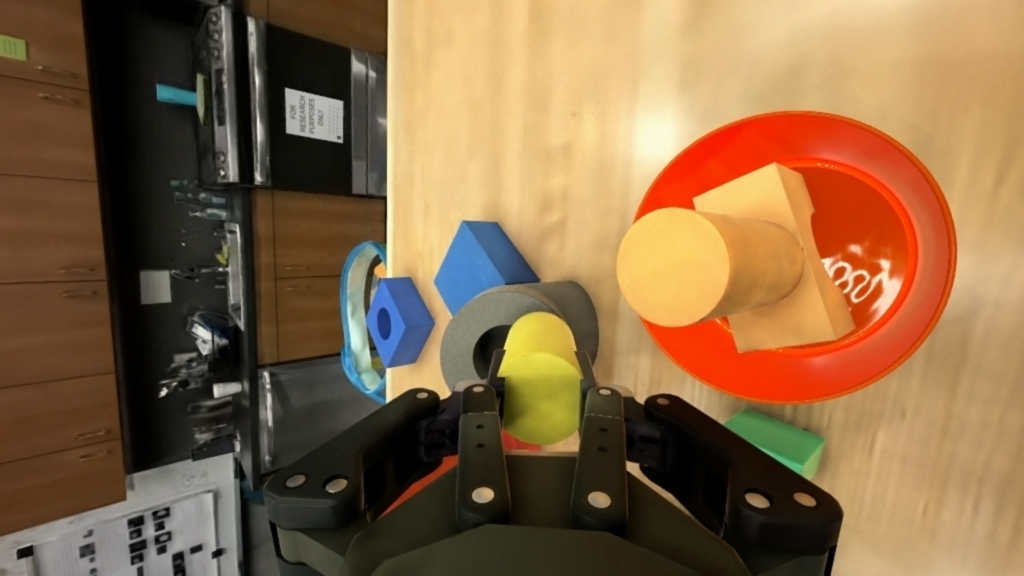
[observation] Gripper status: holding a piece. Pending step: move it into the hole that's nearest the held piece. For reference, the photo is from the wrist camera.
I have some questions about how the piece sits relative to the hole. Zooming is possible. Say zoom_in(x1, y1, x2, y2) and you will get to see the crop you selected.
zoom_in(440, 220, 700, 480)
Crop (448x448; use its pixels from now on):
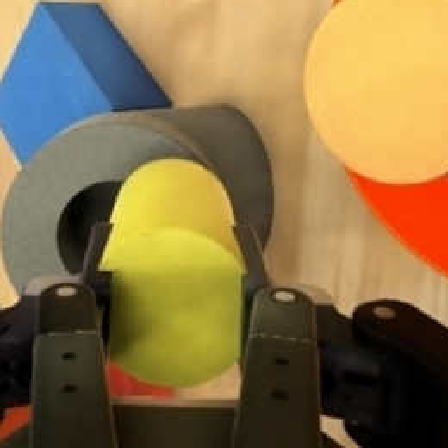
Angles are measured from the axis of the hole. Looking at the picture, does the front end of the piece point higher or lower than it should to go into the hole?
higher
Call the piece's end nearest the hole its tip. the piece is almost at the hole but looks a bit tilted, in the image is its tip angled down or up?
its tip is angled up.
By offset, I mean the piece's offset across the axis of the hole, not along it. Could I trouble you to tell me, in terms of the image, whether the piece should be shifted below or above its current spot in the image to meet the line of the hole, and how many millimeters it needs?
Below, 9.6 mm
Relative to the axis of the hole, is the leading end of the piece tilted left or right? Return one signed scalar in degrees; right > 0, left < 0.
0
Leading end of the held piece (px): (173, 215)
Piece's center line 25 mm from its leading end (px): (173, 239)
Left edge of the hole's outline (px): (56, 237)
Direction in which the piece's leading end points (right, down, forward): [0.07, -0.15, 0.99]
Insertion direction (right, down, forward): [0.07, -0.10, 0.99]
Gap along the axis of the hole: 5.5 mm
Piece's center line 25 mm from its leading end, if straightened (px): (173, 235)
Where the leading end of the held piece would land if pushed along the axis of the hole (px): (173, 211)
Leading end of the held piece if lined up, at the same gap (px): (113, 243)
